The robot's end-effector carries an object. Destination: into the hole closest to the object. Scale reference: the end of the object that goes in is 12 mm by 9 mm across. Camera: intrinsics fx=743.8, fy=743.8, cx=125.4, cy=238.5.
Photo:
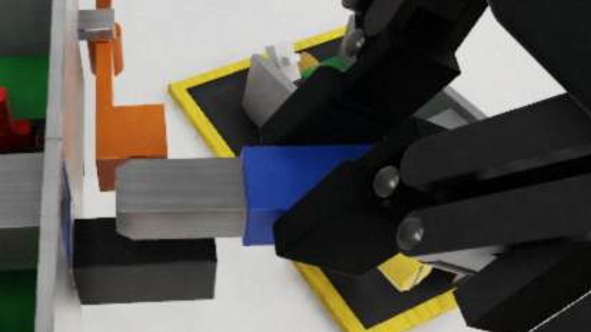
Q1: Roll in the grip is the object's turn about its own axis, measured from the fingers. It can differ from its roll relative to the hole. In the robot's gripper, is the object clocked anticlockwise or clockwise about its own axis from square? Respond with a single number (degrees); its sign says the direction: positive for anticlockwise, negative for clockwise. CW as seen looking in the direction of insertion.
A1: -0.9
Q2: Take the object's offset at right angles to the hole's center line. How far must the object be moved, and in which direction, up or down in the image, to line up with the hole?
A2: 1 mm down
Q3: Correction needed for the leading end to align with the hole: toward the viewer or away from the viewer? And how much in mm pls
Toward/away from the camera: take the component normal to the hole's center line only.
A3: Can't tell exactly from this view: somewhere between 6 mm toward and 4 mm away. I'd look again from closer, or from another side.
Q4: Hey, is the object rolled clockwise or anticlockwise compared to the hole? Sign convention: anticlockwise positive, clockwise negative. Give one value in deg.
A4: +2.1
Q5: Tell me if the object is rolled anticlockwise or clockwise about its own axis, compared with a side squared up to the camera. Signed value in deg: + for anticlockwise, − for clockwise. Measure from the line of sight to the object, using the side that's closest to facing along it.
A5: -35.5
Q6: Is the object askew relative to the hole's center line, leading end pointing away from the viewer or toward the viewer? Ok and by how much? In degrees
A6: Toward, 0.7°
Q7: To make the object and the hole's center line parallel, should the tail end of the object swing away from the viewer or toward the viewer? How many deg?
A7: Toward, 0.7°
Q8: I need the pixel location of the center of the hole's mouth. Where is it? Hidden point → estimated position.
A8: [66, 208]
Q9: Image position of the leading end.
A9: [116, 200]
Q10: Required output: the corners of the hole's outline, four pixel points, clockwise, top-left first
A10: [63, 164], [70, 197], [68, 253], [61, 221]
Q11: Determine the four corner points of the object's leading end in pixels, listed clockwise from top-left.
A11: [115, 162], [117, 188], [117, 237], [115, 212]
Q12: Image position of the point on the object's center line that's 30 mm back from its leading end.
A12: [280, 196]
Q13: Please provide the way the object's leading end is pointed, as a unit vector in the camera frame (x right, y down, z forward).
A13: [-1.00, 0.02, 0.03]
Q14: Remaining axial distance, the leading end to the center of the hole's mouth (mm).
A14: 9 mm
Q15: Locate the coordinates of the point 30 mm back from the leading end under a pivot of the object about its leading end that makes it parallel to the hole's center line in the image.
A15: [280, 192]
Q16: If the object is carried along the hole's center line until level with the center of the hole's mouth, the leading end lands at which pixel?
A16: [64, 202]
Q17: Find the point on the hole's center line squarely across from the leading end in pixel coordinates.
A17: [116, 206]
